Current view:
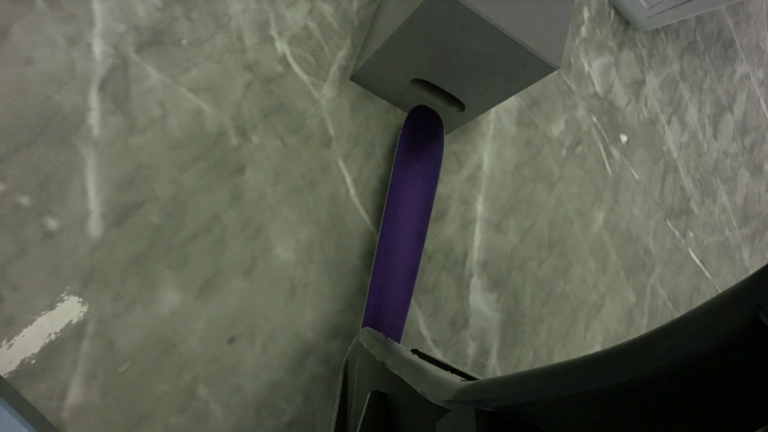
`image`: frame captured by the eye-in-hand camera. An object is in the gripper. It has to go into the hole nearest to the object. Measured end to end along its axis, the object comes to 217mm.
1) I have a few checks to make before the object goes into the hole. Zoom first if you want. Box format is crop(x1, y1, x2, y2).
crop(320, 70, 550, 300)
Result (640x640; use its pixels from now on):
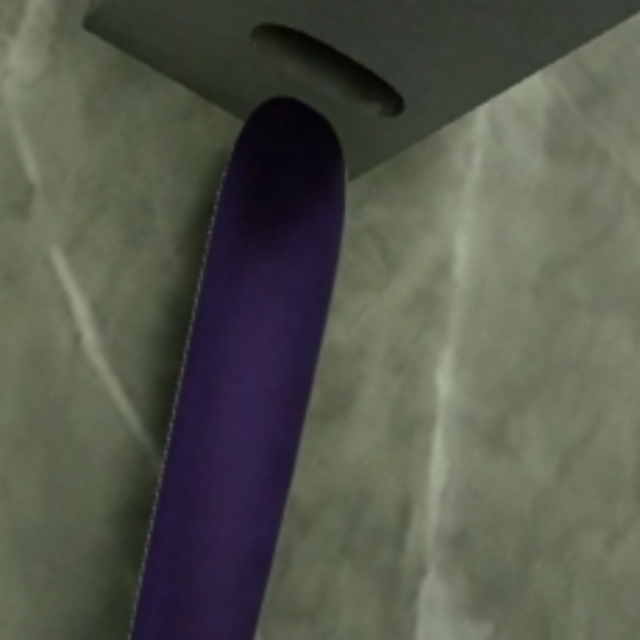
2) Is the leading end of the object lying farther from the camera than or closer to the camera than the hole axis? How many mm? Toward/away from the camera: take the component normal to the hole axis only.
Farther, 3 mm
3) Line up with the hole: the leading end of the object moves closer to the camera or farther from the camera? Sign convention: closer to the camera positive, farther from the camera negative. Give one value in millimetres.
3
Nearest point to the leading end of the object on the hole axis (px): (319, 101)
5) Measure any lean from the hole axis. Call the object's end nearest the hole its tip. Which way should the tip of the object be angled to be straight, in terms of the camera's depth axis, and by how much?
Toward the camera, 6°
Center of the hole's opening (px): (328, 71)
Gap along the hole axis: 5 mm
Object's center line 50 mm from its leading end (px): (226, 458)
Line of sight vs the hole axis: 55 degrees
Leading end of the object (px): (303, 108)
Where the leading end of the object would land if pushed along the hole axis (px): (312, 79)
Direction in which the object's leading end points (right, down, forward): [0.21, -0.87, 0.45]
